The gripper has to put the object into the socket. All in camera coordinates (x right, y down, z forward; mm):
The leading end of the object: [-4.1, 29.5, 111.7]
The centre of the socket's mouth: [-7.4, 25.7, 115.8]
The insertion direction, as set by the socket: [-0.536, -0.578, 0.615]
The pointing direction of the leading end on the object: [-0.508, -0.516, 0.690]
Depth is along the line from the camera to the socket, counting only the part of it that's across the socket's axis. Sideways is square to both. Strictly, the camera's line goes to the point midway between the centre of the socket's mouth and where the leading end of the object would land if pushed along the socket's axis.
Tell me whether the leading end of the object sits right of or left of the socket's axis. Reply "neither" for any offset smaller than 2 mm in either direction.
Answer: neither
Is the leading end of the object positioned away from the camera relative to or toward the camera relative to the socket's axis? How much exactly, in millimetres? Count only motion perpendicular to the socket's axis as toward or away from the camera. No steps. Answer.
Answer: toward, 0.1 mm
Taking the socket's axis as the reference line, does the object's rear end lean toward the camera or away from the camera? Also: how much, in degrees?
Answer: toward, 5.8°
